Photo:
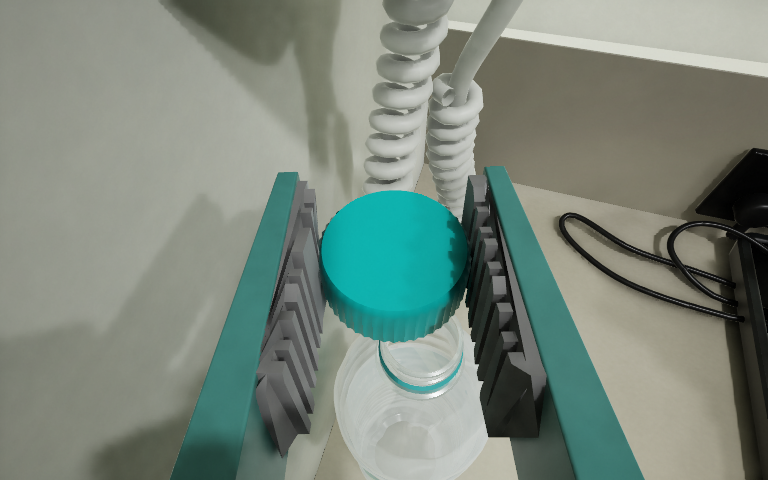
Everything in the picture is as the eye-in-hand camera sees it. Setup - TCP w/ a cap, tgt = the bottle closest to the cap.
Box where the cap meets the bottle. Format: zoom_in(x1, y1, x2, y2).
zoom_in(240, 180, 530, 470)
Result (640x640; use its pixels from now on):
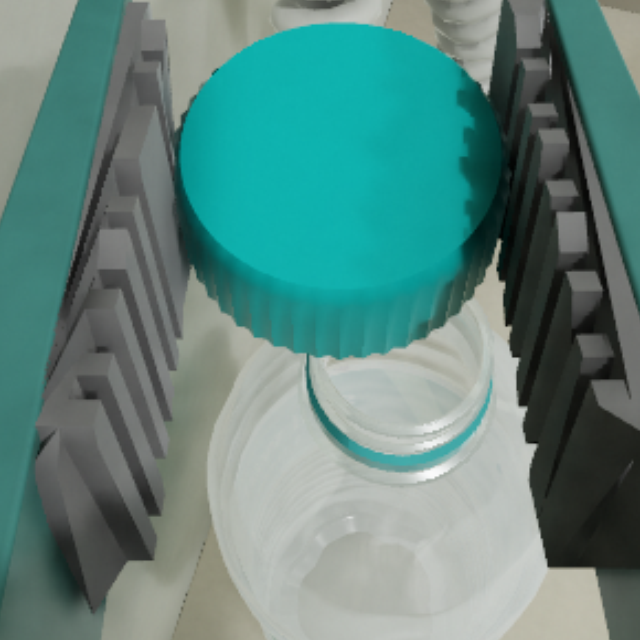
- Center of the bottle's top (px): (402, 342)
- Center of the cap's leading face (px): (340, 209)
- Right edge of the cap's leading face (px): (498, 221)
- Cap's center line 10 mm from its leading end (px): (340, 154)
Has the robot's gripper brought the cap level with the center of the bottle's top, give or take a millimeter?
No
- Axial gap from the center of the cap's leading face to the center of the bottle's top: 51.1 mm
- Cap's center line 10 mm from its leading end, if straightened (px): (339, 155)
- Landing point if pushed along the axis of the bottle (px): (341, 382)
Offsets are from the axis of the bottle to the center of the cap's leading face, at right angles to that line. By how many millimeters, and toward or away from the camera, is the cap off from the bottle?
6.9 mm toward the camera.
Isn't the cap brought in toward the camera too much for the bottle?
Yes
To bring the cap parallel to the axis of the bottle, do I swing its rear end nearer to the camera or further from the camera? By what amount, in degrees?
Nearer, 1°
